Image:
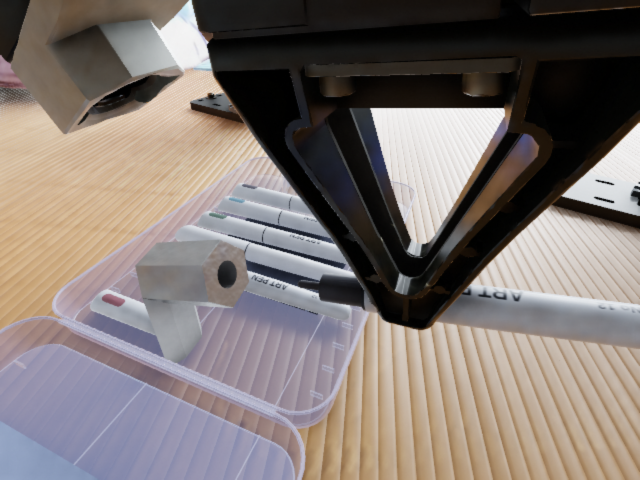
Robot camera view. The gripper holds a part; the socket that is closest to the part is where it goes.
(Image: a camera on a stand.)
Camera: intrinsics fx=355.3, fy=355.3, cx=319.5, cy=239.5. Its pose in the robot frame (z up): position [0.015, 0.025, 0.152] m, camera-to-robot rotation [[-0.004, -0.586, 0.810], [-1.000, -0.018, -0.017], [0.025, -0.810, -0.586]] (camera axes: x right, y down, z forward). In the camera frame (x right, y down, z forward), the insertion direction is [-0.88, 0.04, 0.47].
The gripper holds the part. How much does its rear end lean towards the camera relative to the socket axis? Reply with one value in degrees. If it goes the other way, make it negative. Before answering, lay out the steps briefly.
If it were straight, the part would be seen about 59° from end-on
It's seen about 63° from end-on
Its rear end leans 63 - 59 = 4° further from the camera, so its leading end points nearer to the camera
Answer: -4
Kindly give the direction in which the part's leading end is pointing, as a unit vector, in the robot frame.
[0.37, 0.90, -0.22]
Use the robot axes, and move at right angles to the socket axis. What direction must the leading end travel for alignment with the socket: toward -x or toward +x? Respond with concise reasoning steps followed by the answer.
Move toward the bottom of the picture ≈ -2.8 mm, along [-0.67, 0.00, -0.74]
Move further from the camera ≈ 1.0 mm, along [0.65, -0.48, -0.59]
x: -2.8 × -0.67 + 1.0 × 0.65 = 2.5 mm
Answer: +x
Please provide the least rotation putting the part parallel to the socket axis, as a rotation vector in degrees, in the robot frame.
[-6, 2, 0]
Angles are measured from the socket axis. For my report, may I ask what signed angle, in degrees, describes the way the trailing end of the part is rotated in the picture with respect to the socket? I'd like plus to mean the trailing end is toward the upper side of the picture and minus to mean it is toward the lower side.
-5°
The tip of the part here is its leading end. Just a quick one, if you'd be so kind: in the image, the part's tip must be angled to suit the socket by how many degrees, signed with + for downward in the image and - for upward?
+5°
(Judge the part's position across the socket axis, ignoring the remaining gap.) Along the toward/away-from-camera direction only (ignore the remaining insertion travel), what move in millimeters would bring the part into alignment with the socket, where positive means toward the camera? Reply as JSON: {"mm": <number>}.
{"mm": -1.0}
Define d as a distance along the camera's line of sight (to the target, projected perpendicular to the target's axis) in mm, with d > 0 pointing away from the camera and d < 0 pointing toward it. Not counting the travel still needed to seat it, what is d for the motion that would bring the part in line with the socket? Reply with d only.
1.0
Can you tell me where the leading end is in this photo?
(298, 283)
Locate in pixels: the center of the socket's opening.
(227, 274)
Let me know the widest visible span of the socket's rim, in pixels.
28
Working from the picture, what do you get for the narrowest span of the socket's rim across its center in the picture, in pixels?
19
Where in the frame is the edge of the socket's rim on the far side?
(236, 274)
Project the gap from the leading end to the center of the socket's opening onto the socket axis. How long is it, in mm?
31.8 mm
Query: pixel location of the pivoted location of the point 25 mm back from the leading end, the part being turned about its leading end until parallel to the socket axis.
(369, 285)
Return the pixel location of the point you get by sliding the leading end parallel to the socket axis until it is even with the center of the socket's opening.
(225, 281)
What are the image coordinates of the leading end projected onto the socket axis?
(299, 275)
